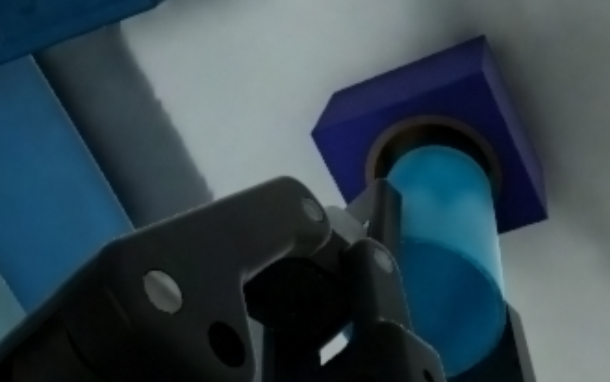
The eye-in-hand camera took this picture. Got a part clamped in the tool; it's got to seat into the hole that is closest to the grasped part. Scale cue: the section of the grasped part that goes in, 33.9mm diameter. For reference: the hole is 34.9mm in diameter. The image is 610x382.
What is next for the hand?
Move the part 2.3 mm left and 3.2 mm to the near side. Then slide it straight in.
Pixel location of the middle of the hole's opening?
(432, 177)
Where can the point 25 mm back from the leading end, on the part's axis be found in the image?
(429, 239)
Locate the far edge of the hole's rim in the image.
(424, 228)
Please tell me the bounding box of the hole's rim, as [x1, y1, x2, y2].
[374, 124, 491, 229]
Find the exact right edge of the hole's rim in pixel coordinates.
(491, 188)
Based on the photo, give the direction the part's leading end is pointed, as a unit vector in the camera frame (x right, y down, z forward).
[0.15, -0.33, 0.93]
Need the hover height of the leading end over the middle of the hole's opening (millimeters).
0.8
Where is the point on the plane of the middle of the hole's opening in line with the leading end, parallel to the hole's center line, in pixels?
(438, 188)
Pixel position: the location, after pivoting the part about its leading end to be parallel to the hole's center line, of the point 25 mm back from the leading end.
(431, 237)
